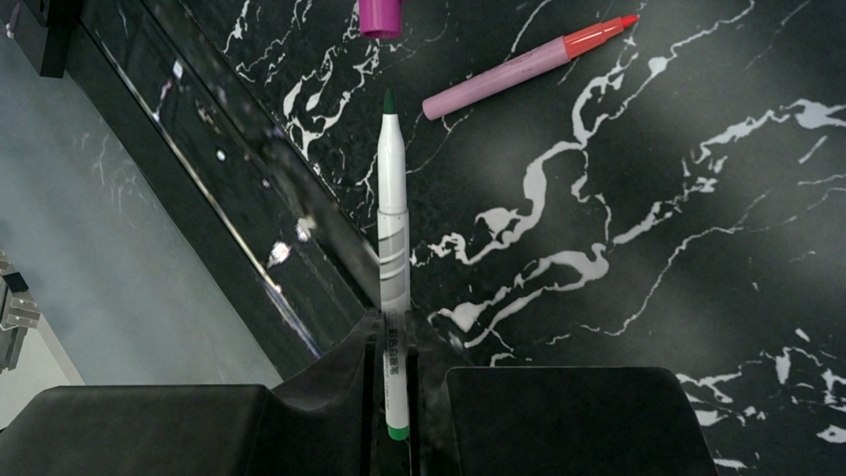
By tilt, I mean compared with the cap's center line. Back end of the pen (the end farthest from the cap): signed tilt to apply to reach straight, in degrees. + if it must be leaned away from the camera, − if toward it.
-8.8°

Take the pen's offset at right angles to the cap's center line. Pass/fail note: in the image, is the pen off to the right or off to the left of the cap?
Off to the right

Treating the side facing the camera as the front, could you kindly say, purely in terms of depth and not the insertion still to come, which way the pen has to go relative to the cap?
Toward the front

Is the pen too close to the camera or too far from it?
Too far
